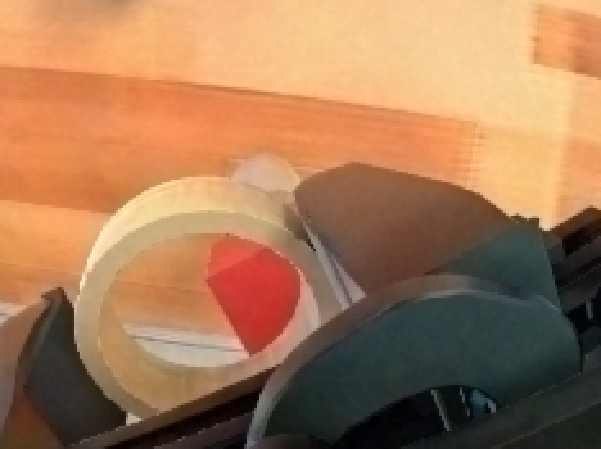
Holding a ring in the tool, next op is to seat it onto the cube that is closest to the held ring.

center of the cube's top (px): (289, 305)
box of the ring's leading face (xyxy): [88, 175, 322, 382]
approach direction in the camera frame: [0.01, -0.16, 0.99]
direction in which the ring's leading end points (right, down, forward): [-0.07, -0.32, 0.95]
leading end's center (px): (205, 288)
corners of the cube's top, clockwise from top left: (202, 280), (318, 220), (372, 326), (262, 381)
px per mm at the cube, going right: 4.3
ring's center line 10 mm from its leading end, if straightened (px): (202, 309)
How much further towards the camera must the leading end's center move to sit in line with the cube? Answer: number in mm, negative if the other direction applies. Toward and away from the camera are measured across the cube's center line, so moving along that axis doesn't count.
-16.3
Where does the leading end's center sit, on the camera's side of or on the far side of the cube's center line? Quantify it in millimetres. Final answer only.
16.3 mm to the camera's side
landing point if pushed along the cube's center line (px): (214, 241)
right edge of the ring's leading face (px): (322, 277)
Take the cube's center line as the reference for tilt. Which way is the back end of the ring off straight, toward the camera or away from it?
Away from the camera, by 10°.
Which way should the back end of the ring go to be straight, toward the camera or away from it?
Toward the camera, by 10°.
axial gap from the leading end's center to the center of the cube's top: 31.9 mm
